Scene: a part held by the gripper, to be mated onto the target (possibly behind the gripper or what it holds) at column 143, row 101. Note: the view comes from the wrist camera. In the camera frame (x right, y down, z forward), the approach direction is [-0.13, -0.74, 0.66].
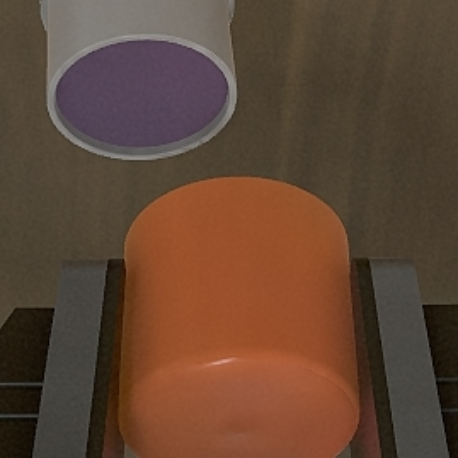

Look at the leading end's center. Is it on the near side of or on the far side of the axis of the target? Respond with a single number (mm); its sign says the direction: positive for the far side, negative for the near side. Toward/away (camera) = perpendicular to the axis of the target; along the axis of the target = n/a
+3

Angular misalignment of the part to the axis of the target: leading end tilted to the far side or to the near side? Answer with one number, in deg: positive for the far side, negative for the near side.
+5

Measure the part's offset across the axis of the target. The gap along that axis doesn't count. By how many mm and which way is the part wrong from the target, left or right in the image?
10 mm right

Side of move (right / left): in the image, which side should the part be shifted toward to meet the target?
Left

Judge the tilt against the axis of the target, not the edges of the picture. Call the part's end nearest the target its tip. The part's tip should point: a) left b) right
a

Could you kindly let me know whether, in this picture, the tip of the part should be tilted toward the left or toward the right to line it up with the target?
The tip should be tilted toward the left.

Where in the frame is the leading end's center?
[236, 251]

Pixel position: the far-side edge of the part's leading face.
[239, 318]

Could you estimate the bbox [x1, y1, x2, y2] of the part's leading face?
[124, 175, 347, 318]

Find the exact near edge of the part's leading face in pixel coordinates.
[234, 175]

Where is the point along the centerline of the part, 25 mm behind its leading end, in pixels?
[240, 431]

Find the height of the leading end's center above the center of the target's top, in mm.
23 mm

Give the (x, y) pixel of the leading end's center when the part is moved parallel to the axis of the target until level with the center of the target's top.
[221, 109]

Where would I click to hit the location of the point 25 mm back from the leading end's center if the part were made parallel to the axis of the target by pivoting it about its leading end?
[256, 439]
